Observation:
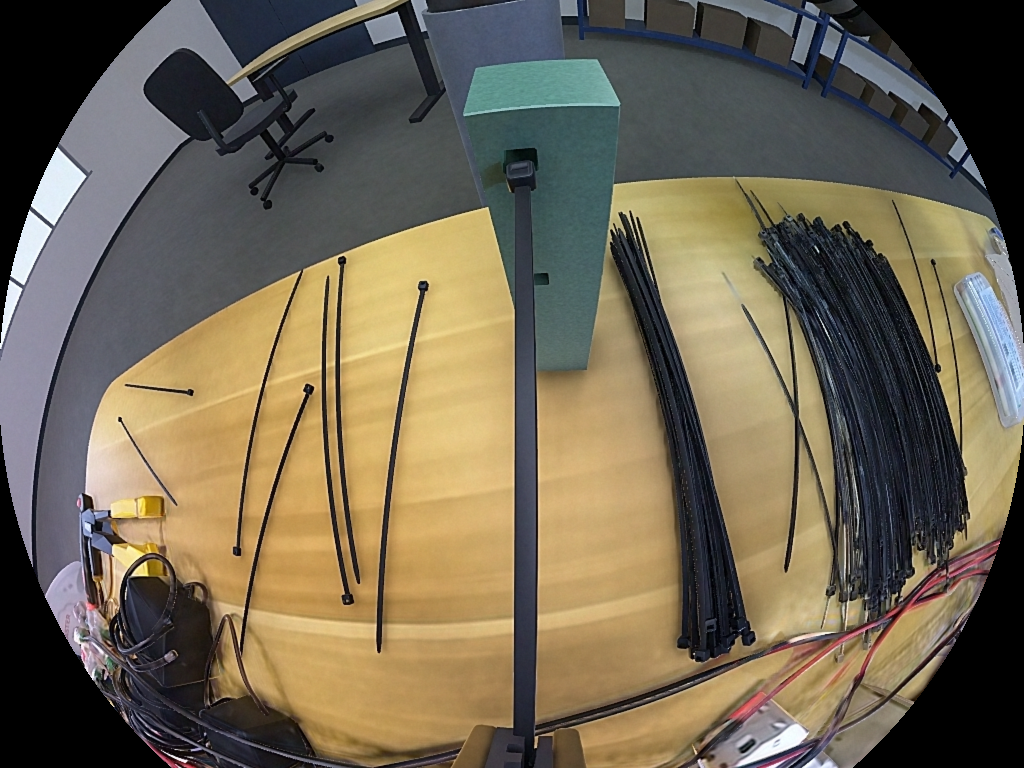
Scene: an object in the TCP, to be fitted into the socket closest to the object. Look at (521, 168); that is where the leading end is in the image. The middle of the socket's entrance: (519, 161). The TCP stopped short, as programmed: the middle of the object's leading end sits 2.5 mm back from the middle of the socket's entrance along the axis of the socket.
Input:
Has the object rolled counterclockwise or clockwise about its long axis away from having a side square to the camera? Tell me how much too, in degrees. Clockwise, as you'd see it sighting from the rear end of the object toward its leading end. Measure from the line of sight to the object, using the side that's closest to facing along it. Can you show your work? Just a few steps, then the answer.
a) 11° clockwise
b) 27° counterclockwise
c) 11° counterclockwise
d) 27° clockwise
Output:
Across its leading end, its midline runs from (508, 170) to (534, 166)
Square to the camera, that would run from (507, 168) to (534, 168)
So it's rolled about 11° counterclockwise
=> c
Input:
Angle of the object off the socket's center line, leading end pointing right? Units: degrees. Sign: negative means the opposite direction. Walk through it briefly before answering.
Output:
Leading end at (521, 168)
50 mm back along its center line: (525, 443)
If it were straight, that would be at (520, 442)
The difference has a component of 4.6 px right
At about 8.35 px/mm, that's 4.6 / 8.35 = 0.6 mm
Its rear end leans asin(0.6 / 50) = 1° that way, so its leading end points left
=> -1
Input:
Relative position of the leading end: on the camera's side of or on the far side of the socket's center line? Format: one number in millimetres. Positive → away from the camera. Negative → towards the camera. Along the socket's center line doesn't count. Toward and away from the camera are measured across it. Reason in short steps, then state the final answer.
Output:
Leading end at (521, 168), socket at (519, 161)
Gap along the axis ≈ 2.5 mm
Pushed straight in, it lands at (521, 161)
Its miss has a component of 0.1 px away from the camera
Scale that way ≈ 4.0 px/mm
Offset = 0.1 / 4.0 = 0.0 mm
=> 0.0
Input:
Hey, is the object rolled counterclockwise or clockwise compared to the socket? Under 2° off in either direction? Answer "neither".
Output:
counterclockwise
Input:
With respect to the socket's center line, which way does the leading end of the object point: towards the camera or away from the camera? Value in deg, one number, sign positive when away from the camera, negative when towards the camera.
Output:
-1
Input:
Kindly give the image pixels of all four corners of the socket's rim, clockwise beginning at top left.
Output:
(498, 150), (536, 147), (539, 171), (503, 174)
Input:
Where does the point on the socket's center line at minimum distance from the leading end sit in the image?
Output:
(519, 168)
